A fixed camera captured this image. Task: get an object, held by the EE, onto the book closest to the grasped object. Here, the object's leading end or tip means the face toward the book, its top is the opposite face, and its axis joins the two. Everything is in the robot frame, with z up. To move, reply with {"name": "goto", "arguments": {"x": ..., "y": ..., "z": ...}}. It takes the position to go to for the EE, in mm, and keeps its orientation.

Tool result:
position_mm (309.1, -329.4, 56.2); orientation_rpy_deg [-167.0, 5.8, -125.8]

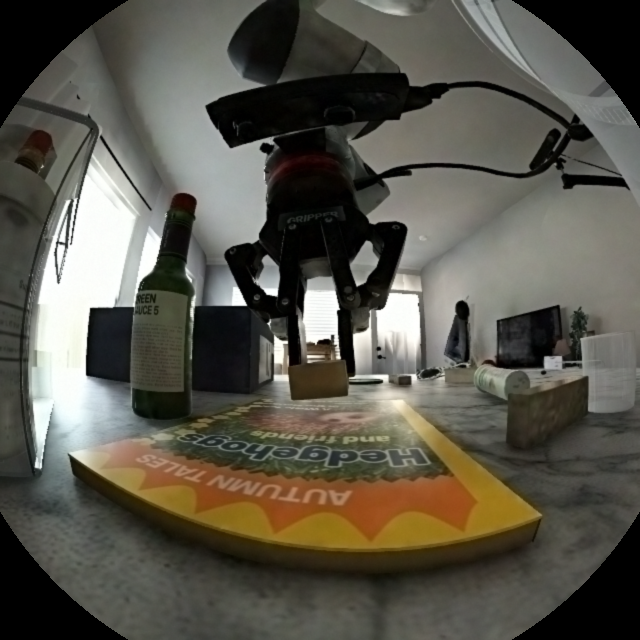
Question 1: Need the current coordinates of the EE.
(309.1, -329.4, 56.2)
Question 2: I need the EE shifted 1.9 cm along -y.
{"name": "goto", "arguments": {"x": 309.1, "y": -348.4, "z": 56.2}}
